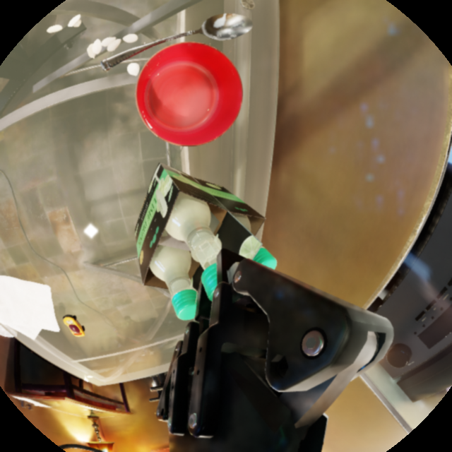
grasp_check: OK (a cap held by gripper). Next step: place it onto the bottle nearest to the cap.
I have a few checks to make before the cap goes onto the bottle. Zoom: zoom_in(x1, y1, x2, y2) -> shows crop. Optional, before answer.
zoom_in(190, 220, 290, 320)
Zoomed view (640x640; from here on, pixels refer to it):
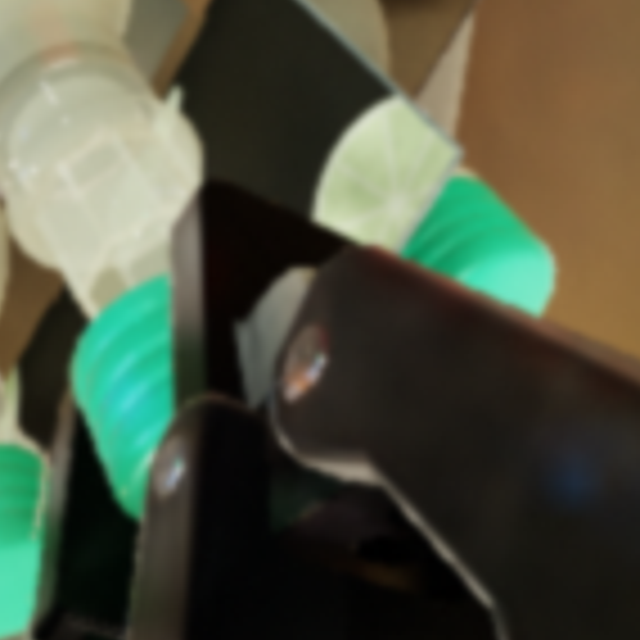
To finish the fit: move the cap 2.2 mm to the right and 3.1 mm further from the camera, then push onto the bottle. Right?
Not yet. That move goes the wrong way. Swing the cap's tail end 6.0° to the right, pivoting on its leading end. Move the cap 2.2 mm to the right and 3.1 mm nearer to the camera. Then guide it straight on.
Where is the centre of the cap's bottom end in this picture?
[179, 339]
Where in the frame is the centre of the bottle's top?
[161, 274]
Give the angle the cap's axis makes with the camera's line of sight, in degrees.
54.6
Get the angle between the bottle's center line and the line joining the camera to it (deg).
49.9
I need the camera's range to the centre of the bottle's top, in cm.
13.7 cm
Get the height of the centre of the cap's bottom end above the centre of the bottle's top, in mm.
6.8
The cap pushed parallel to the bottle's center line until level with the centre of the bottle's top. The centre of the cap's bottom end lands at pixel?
[154, 299]
